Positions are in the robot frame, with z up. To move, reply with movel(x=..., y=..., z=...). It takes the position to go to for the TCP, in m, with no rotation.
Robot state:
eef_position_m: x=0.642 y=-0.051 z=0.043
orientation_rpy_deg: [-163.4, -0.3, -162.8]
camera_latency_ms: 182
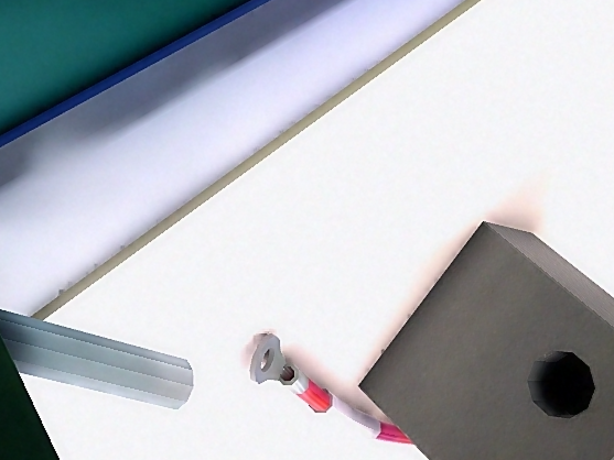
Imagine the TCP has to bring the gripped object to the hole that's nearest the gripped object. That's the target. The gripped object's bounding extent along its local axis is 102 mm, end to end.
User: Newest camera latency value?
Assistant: 182 ms
